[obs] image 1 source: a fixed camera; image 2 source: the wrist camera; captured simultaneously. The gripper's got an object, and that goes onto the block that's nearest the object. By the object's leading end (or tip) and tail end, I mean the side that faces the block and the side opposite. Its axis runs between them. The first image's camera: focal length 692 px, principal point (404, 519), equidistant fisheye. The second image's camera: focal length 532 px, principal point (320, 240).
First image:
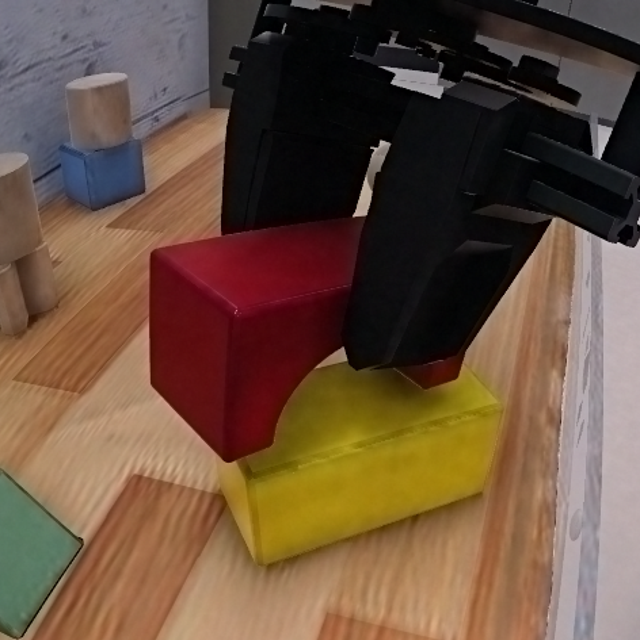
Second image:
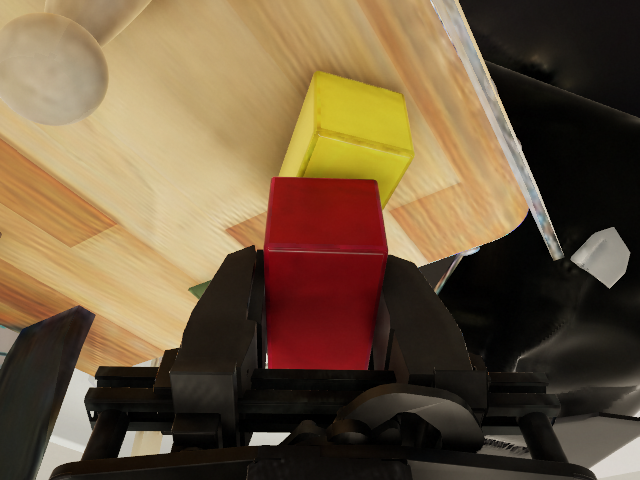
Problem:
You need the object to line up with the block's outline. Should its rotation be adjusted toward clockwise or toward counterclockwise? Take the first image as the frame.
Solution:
It should be adjusted toward clockwise.
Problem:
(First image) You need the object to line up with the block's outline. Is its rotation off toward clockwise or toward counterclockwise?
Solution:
It's off toward counterclockwise.
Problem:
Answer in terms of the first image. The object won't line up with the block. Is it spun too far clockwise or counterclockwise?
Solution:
It's spun 15° too far counterclockwise.
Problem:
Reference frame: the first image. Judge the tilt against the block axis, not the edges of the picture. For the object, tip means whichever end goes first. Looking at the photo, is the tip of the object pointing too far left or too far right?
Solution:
It's pointing too far left.
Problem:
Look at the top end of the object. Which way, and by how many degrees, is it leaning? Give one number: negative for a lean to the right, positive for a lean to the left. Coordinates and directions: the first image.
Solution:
-6°
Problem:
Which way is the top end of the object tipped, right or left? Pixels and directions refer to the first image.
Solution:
It's tipped right.
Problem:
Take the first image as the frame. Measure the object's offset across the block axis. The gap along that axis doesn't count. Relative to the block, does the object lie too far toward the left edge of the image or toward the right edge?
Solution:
It lies too far toward the left edge.
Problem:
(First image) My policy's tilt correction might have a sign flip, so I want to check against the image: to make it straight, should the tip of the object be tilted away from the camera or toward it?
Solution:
The tip should be tilted away from the camera.
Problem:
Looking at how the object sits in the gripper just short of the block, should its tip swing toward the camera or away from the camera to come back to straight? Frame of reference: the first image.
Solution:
Its tip should swing 6° away from the camera.
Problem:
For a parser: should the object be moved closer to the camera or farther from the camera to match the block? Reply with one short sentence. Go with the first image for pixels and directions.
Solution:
It should be moved farther from the camera.
